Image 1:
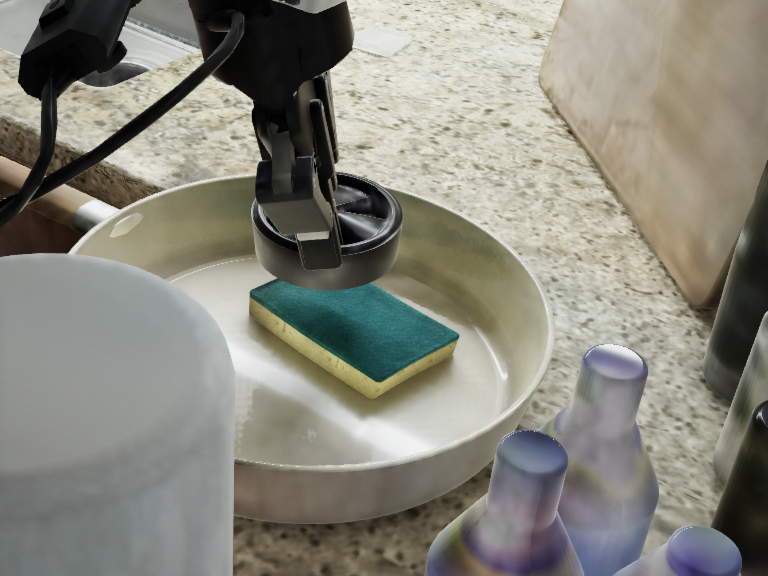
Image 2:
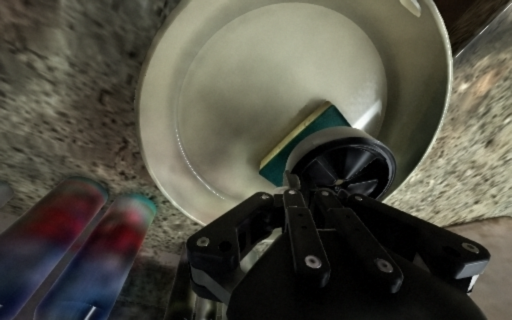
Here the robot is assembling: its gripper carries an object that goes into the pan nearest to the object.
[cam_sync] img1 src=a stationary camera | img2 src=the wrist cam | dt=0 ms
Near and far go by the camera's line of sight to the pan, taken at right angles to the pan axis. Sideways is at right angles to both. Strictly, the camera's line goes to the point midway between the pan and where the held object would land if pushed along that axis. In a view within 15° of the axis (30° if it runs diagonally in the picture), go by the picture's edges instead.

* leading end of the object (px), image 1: [326, 247]
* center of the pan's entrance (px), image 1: [306, 295]
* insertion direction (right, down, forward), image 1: [-0.09, 0.82, 0.57]
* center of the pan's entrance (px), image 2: [293, 154]
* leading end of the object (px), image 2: [330, 166]
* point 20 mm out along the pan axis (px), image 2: [298, 166]
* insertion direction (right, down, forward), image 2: [-0.07, -0.55, 0.83]
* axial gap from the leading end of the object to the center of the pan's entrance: 10.9 mm
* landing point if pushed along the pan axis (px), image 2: [326, 160]
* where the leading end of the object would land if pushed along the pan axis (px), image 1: [325, 262]
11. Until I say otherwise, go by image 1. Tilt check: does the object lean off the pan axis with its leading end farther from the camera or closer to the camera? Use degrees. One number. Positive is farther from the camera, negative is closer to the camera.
1
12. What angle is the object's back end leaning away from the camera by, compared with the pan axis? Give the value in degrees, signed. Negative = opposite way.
-1
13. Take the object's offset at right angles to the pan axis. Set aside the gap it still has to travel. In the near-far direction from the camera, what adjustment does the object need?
Move it nearer the camera.
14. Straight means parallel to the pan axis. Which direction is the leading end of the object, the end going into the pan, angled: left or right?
right
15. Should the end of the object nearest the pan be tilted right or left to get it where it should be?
left
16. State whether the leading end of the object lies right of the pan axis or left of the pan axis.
right
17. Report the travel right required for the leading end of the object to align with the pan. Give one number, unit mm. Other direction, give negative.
-9.4
